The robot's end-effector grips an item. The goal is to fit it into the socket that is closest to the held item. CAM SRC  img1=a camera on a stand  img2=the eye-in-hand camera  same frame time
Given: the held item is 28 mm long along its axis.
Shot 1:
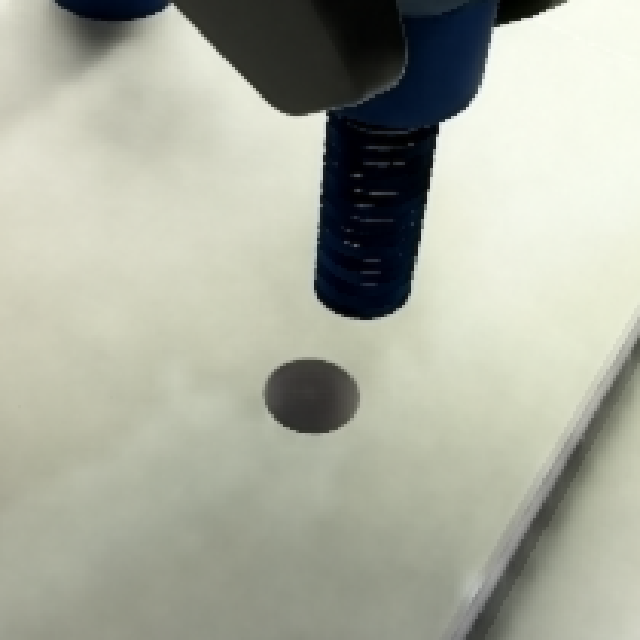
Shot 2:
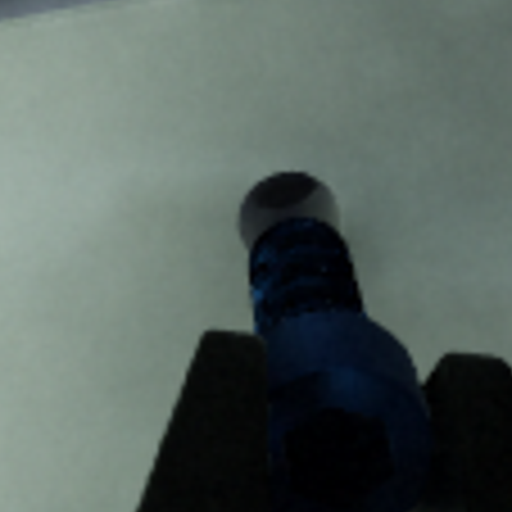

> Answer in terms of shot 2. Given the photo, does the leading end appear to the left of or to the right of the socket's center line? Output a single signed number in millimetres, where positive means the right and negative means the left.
-0.1
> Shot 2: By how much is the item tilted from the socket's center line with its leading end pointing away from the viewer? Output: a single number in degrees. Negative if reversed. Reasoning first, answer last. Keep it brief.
Leading end at (298, 261)
20 mm back along its center line: (324, 390)
If it were straight, that would be at (326, 381)
The difference has a component of 8.0 px away from the viewer
At about 13.45 px/mm, that's 8.0 / 13.45 = 0.6 mm
Its back end leans asin(0.6 / 20) = 2° that way, so its leading end points toward the viewer
Answer: -2
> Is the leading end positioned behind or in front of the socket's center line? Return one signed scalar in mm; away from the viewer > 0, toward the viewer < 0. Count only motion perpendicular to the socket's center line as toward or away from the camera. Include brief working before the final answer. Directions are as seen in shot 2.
Shot 2: leading end at (298, 261), socket at (290, 220)
Shot 1: leading end at (362, 287), socket at (311, 394)
Let g be the gap along the axis, d the offset away from shot 2's camera, and s the offset to the right in shot 2
s ≈ -0.1 mm
In shot 2 it looks 3.3 mm out along the axis: 0.39 g + 0.92 d = 3.3
In shot 1 it looks 9.3 mm out along the axis: 0.62 g + 0.33 d - 0.71 s = 9.3
Solving: g = 16.8 mm, d = -3.5 mm
Answer: -3.5
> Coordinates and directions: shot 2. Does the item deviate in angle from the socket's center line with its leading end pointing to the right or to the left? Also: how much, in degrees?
Right, 1°
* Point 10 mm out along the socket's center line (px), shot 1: (319, 324)
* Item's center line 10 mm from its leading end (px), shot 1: (374, 193)
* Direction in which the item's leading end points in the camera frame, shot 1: [-0.09, 0.64, 0.76]
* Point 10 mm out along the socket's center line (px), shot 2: (300, 266)
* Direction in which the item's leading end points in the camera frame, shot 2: [-0.03, -0.28, 0.96]
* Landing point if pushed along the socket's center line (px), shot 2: (280, 185)
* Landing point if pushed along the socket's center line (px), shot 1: (343, 409)
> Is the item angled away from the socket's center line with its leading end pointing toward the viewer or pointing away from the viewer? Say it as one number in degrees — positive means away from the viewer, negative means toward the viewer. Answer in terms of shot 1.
-1
